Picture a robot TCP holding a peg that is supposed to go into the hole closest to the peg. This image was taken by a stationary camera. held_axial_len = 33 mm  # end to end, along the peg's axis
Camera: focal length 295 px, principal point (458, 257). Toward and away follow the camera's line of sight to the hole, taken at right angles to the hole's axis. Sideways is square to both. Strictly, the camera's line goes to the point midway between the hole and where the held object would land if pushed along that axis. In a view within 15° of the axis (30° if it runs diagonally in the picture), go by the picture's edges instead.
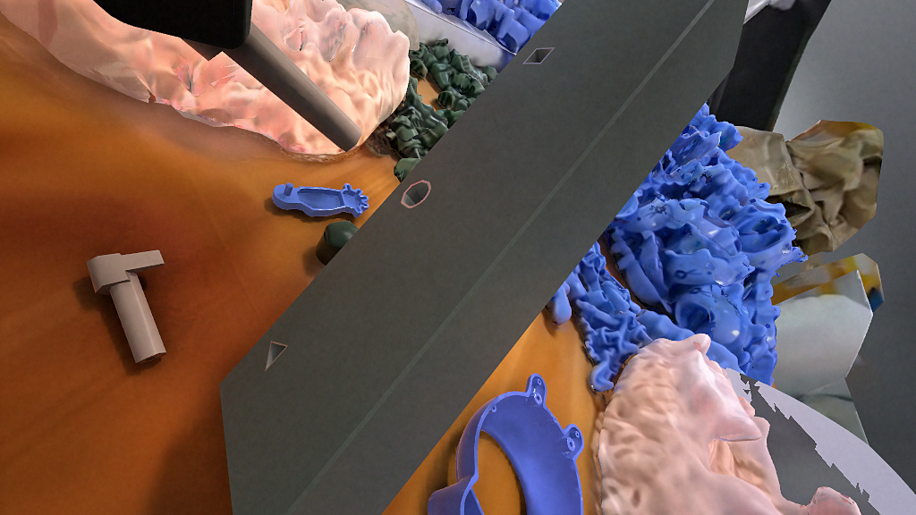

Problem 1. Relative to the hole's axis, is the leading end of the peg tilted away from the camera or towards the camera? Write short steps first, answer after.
If it were straight, the peg would be seen about 71° from end-on
It's seen about 65° from end-on
Its rear end leans 71 - 65 = 6° towards the camera, so its leading end points away from the camera
=> Away
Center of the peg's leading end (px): (350, 139)
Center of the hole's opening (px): (415, 193)
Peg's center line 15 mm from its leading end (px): (284, 80)
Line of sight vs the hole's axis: 57 degrees
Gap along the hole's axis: 20.9 mm
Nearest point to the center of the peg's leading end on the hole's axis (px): (360, 130)
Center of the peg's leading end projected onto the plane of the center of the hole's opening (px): (408, 201)
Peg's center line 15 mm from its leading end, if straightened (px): (288, 73)
